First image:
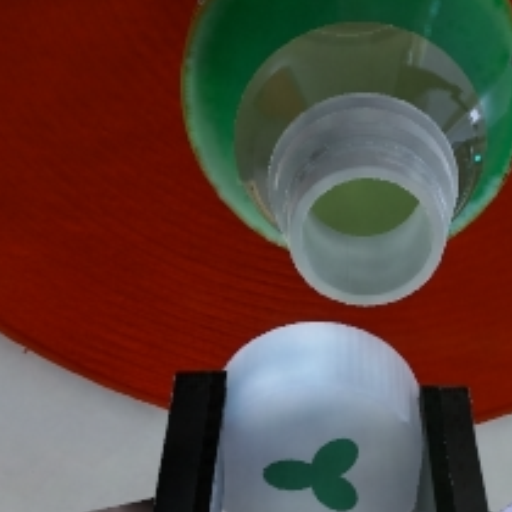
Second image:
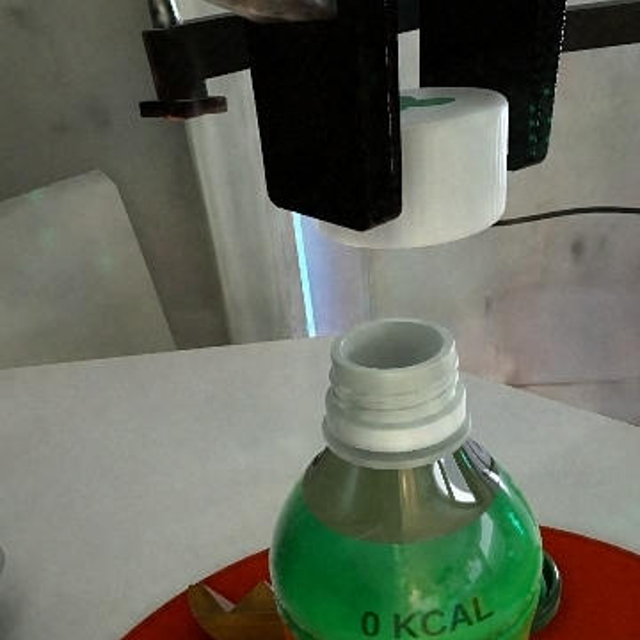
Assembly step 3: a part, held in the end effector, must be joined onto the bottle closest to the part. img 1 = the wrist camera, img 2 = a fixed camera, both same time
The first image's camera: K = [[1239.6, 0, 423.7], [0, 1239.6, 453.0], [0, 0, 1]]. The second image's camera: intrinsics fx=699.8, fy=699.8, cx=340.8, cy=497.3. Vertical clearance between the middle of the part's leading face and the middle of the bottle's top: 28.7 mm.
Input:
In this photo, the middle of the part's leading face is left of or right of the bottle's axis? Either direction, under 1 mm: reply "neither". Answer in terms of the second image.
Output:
Right
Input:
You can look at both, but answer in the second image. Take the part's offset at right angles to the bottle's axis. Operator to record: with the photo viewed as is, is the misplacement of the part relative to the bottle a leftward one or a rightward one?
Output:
Rightward
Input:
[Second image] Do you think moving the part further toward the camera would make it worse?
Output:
Yes
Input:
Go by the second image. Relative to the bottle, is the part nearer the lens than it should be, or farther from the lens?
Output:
Nearer
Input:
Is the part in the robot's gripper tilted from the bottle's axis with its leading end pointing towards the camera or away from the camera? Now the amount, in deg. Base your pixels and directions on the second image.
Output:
Towards, 0.3°
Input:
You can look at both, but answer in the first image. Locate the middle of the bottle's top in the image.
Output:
(367, 238)
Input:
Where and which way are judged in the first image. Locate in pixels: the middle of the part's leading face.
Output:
(318, 406)
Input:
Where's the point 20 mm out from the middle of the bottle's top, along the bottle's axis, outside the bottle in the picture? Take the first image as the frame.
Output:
(371, 304)
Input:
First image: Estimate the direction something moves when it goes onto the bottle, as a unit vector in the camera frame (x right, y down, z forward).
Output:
[-0.07, -0.62, 0.78]
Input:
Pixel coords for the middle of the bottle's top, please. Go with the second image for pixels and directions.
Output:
(391, 343)
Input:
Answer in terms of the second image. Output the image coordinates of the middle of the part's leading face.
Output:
(408, 217)
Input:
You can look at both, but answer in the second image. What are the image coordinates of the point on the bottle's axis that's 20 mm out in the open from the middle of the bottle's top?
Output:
(385, 244)
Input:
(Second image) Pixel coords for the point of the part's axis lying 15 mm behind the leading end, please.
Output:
(404, 114)
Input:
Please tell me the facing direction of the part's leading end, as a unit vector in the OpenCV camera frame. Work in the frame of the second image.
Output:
[0.10, 0.78, 0.61]
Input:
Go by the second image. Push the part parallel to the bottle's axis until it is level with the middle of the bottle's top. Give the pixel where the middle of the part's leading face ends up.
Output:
(414, 375)
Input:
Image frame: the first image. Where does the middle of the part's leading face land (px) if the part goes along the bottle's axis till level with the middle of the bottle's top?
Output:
(317, 304)
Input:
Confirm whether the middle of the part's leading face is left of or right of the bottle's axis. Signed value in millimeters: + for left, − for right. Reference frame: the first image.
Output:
8.4
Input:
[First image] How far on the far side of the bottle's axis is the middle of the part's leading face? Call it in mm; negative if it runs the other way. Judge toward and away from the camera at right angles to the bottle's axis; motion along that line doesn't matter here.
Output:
12.0
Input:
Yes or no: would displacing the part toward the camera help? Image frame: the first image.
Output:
Yes
